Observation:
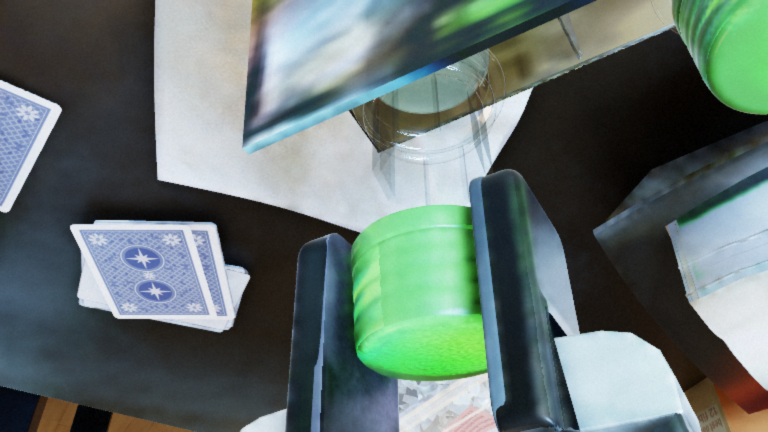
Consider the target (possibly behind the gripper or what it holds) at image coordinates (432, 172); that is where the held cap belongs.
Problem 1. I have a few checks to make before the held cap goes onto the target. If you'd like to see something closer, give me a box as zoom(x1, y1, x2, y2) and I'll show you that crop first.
zoom(180, 22, 590, 432)
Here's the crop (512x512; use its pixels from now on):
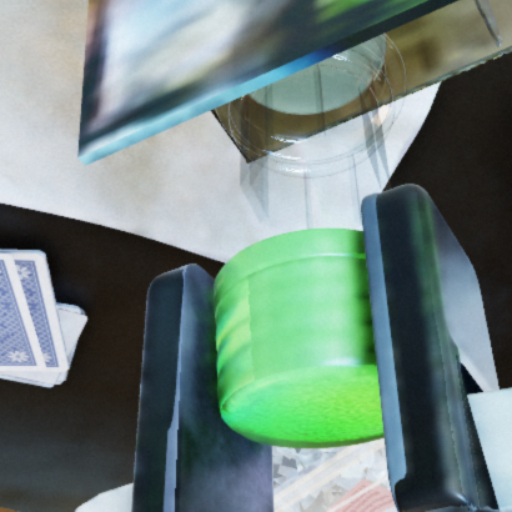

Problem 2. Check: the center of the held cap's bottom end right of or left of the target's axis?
Left

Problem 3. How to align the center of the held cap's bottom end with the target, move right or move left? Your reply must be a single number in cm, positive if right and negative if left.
0.09

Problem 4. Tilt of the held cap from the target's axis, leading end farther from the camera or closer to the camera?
Closer

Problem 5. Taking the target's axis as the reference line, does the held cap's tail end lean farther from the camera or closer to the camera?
Farther

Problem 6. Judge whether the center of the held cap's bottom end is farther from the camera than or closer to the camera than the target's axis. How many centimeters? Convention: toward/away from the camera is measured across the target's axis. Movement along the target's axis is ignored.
Farther, 0.16 cm

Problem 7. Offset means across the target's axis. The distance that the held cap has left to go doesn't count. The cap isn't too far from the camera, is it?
Yes, it is.

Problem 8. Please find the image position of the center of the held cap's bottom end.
[315, 282]

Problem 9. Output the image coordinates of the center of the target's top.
[315, 187]

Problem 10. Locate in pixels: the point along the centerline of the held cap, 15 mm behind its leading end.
[326, 393]

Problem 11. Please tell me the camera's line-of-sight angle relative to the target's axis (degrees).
45.0 degrees

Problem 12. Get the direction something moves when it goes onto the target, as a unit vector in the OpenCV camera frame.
[0.00, -0.75, 0.66]

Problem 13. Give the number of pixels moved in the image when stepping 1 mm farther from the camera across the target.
5.2

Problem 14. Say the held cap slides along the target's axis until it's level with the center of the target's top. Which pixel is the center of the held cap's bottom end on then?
[310, 196]
